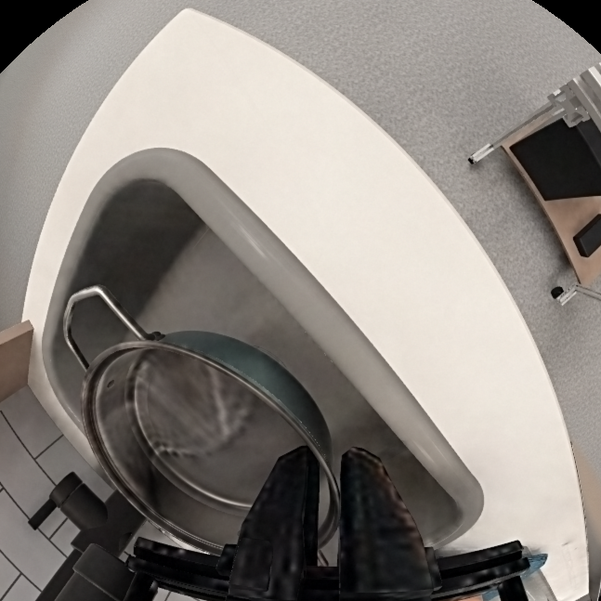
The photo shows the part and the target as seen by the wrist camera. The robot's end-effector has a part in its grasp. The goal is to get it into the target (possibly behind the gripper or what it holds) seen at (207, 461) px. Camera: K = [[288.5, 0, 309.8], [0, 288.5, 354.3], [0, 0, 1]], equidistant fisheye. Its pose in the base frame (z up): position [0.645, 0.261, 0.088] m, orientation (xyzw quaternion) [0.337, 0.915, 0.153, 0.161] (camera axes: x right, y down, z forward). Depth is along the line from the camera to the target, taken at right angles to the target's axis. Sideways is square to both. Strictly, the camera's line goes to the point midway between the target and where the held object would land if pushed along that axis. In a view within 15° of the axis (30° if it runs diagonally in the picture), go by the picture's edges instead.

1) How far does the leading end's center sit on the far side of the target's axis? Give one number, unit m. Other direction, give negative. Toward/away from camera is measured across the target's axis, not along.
-0.0274
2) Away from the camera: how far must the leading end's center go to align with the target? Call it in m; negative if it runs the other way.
0.0274
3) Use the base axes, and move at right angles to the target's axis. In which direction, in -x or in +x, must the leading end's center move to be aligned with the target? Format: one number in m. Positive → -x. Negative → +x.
-0.0265
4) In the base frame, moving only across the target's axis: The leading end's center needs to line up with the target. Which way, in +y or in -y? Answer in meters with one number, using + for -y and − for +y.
-0.0070
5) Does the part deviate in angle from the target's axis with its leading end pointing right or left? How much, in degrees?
0°
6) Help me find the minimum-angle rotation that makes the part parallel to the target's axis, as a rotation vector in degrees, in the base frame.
[0, 1, 0]
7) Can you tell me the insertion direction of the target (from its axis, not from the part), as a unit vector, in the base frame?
[0.00, 0.00, -1.00]
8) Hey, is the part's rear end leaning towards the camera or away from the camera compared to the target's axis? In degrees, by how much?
Towards, 1°
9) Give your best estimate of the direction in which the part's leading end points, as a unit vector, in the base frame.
[0.02, 0.00, -1.00]
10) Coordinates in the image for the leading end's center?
(221, 434)
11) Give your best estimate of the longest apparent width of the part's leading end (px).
208 px
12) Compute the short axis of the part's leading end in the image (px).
146 px
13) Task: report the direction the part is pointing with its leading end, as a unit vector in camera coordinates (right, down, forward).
[0.18, -0.38, 0.91]
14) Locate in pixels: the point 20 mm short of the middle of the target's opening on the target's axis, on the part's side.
(186, 490)
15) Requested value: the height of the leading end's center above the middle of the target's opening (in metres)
0.0046 m
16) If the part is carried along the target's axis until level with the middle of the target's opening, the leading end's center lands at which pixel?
(226, 427)
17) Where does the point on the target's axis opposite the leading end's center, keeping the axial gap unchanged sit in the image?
(202, 467)
